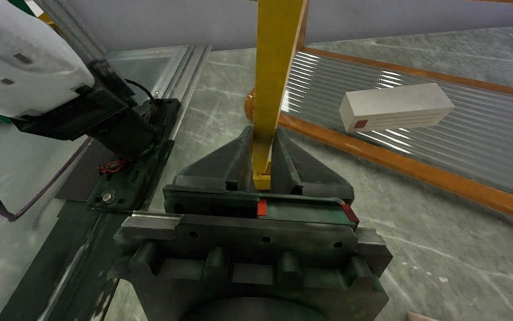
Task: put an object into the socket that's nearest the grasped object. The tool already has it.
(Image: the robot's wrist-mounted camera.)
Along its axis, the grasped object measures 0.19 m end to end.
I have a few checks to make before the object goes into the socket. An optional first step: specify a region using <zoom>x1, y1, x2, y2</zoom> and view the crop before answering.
<zoom>210, 120, 310, 220</zoom>
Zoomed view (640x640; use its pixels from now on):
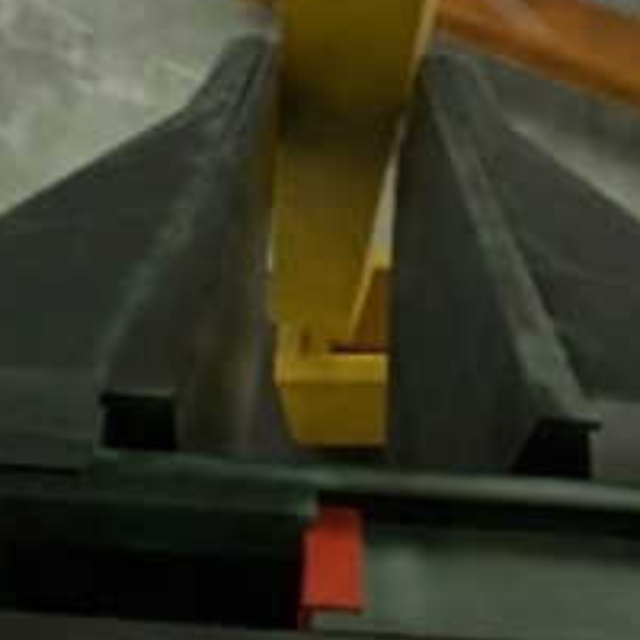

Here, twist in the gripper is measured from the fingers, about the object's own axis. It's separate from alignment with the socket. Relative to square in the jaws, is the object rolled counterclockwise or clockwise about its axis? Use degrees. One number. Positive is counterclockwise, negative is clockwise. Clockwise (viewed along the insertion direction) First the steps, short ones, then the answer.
Across its bottom, its midline runs from [284, 289] to [356, 312]
Square in the fingers, that would run from [282, 298] to [358, 303]
So it's rolled about 14° clockwise
Answer: -14

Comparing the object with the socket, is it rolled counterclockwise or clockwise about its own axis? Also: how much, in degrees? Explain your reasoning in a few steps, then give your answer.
Across its bottom, its midline runs from [284, 289] to [356, 312]
Matched to the socket, that would run from [282, 298] to [358, 303]
So it's rolled about 15° clockwise
Answer: Clockwise, 15°

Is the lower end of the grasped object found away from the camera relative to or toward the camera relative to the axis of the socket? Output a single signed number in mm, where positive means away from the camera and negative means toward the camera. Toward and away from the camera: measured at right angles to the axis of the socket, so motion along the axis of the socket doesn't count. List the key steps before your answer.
Bottom at [320, 301], socket at [353, 311]
Gap along the axis ≈ 3.7 mm
Pushed straight in, it lands at [322, 311]
Its miss has a component of 6.9 px away from the camera
Scale that way ≈ 5.09 px/mm
Offset = 6.9 / 5.09 = 1.4 mm
Answer: 1.4

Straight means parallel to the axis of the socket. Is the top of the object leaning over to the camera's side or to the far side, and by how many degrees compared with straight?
To the camera's side, 8 degrees.

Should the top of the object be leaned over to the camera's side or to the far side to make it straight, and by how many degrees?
To the far side, 8 degrees.

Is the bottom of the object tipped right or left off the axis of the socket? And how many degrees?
Left, 8°

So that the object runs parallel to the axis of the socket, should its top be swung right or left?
Left

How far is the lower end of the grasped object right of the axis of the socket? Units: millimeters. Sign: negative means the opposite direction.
-5.3

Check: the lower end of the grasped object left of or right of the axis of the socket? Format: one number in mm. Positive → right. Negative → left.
-5.3
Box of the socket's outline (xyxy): [302, 269, 403, 356]
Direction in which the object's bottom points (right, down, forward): [-0.04, 0.41, 0.91]
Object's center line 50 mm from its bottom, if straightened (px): [280, 126]
